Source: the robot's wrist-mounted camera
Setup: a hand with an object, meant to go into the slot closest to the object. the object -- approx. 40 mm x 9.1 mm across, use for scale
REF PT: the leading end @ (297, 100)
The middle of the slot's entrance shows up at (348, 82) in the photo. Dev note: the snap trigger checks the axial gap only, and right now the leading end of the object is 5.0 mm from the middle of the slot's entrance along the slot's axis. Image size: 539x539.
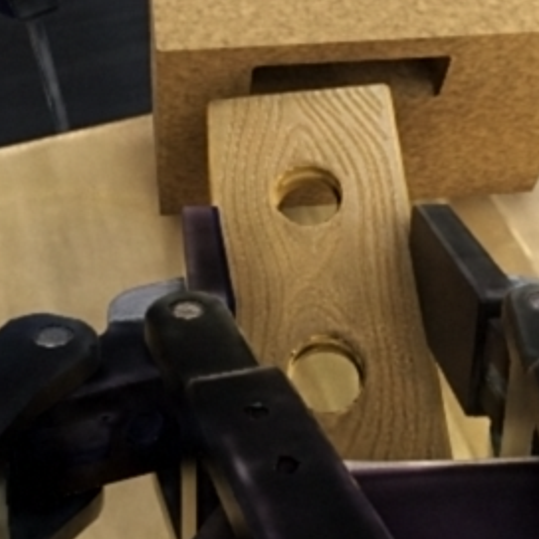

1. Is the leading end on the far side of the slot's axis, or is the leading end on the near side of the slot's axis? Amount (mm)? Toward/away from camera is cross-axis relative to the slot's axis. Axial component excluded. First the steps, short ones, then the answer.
Leading end at (297, 100), slot at (348, 82)
Gap along the axis ≈ 5.0 mm
Pushed straight in, it lands at (293, 83)
Its miss has a component of 11.2 px to the near side
Scale that way ≈ 2.8 px/mm
Offset = 11.2 / 2.8 = 4.0 mm
Answer: Near side, 4.0 mm
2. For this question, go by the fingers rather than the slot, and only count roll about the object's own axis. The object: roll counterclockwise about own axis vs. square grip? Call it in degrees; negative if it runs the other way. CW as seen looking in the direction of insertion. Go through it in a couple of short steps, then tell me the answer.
Across its leading end, its midline runs from (208, 108) to (387, 92)
Square in the fingers, that would run from (208, 100) to (385, 100)
So it's rolled about 9° counterclockwise
Answer: 9
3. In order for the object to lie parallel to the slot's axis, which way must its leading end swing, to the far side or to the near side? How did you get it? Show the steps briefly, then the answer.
If it were straight, the object would be seen about 51° from end-on
It's seen about 56° from end-on
Its tail end leans 56 - 51 = 5° to the far side, so its leading end points to the near side
Answer: Far side
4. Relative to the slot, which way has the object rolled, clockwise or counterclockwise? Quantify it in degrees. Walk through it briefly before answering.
Across its leading end, its midline runs from (208, 108) to (387, 92)
Matched to the slot, that would run from (208, 100) to (385, 100)
So it's rolled about 9° counterclockwise
Answer: Counterclockwise, 9 deg
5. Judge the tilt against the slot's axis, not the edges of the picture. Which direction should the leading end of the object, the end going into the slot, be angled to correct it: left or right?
left
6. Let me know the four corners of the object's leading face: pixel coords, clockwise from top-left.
(206, 97), (388, 80), (386, 103), (211, 119)
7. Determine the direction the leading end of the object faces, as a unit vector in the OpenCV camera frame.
[-0.02, -0.83, 0.56]
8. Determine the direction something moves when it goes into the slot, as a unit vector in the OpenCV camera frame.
[-0.09, -0.77, 0.63]
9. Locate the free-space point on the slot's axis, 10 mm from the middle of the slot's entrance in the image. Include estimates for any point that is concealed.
(357, 116)
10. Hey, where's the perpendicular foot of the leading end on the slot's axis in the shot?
(353, 98)
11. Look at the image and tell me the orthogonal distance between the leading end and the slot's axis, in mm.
12.8 mm
